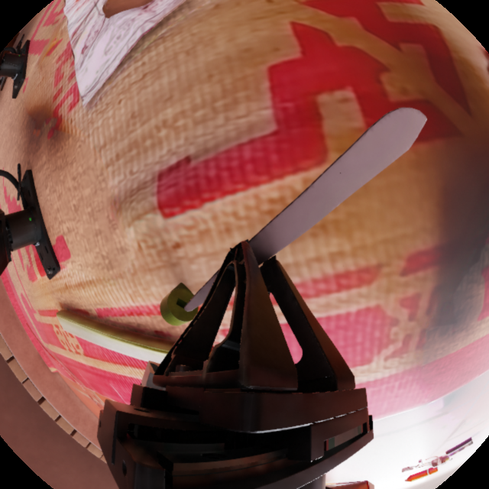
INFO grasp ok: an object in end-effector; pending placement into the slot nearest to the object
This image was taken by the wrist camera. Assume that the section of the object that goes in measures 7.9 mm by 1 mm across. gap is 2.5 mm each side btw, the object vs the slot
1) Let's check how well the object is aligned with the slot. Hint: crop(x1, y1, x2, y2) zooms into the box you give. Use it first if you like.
crop(140, 250, 240, 350)
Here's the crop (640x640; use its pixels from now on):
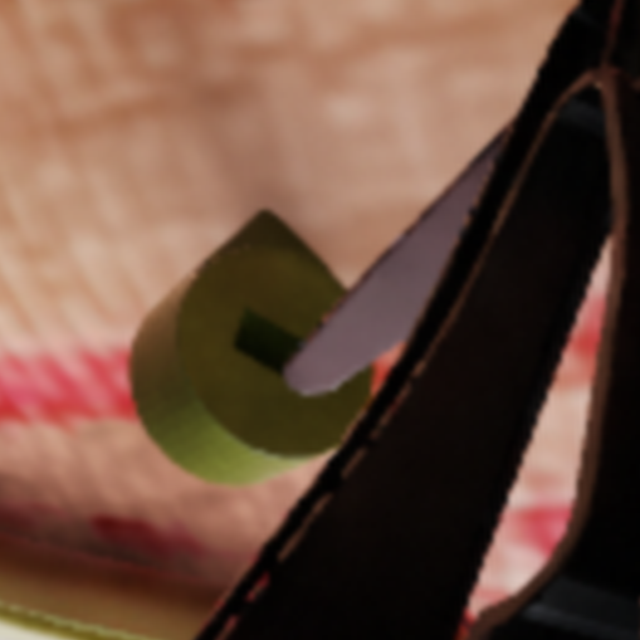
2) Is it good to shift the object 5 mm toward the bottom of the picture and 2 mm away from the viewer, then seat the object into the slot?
No. That move goes the wrong way. Tilt the object's rear end 5 deg toward the bottom of the picture and 3 deg toward the viewer, pivoting on its leading end. Twist it 6 deg clockwise, as seen from its rear end. Shift the object 5 mm toward the top of the picture and 2 mm away from the viewer. Then guide it straight in.
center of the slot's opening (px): (280, 351)
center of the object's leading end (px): (295, 387)
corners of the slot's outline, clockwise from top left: (245, 306), (328, 355), (315, 394), (230, 346)
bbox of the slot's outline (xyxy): [230, 306, 328, 394]
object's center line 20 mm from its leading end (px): (373, 325)
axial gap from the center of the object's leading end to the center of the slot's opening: 2 mm
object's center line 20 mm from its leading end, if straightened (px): (376, 341)
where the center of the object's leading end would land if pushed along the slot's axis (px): (287, 391)
